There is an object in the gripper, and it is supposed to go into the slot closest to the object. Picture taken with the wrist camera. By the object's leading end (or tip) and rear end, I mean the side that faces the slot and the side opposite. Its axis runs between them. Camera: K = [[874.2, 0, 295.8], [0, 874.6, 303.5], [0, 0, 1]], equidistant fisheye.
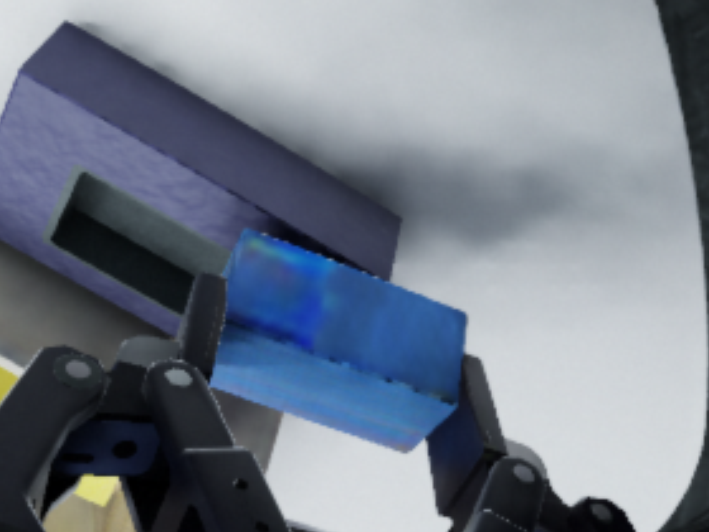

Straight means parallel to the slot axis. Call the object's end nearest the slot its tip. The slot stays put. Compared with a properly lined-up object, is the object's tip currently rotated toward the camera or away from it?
The tip is rotated 8° toward the camera.
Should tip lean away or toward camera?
away
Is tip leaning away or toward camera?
toward
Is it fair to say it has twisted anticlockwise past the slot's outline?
Yes
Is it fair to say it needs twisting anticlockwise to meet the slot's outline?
No
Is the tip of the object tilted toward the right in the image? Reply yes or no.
no
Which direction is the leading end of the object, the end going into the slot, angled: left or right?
left
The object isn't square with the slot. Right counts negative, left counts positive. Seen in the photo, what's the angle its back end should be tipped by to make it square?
3°
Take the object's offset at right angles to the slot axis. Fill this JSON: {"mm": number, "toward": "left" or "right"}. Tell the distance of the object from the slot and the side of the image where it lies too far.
{"mm": 47.2, "toward": "right"}
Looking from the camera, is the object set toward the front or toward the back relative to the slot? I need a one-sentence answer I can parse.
It is set toward the front.
